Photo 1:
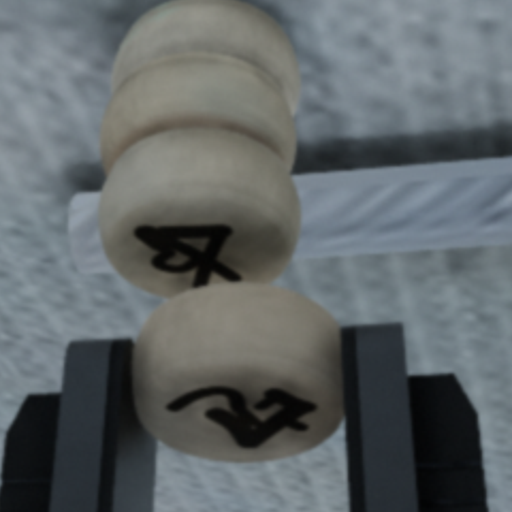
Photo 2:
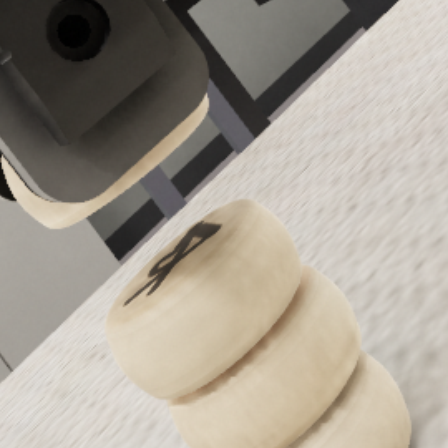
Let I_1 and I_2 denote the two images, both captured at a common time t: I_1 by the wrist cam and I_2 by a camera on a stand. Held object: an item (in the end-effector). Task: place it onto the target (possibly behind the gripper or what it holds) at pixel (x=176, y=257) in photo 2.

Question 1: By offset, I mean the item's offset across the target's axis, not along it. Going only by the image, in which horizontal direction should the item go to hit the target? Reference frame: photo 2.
Leftward
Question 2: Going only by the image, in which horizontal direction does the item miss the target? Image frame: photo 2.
Rightward
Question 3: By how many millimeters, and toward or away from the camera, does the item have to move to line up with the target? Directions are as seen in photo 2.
5.5 mm away from the camera.
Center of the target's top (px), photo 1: (197, 255)
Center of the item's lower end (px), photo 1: (241, 335)
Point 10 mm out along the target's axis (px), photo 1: (193, 323)
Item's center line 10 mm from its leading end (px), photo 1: (239, 410)
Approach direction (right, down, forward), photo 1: [0.06, -0.86, 0.51]
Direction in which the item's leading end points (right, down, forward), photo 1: [0.05, -0.85, 0.53]
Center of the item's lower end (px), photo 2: (134, 168)
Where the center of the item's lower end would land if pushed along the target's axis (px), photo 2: (197, 252)
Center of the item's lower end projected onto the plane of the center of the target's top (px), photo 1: (243, 247)
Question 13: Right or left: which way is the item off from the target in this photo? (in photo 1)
It's off to the right.
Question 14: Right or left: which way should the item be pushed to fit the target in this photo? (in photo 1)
It should be pushed to the left.
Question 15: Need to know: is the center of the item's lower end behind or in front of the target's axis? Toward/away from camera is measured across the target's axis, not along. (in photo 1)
In front
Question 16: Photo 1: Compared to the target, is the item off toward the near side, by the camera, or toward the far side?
Toward the near side, 1.9 mm.
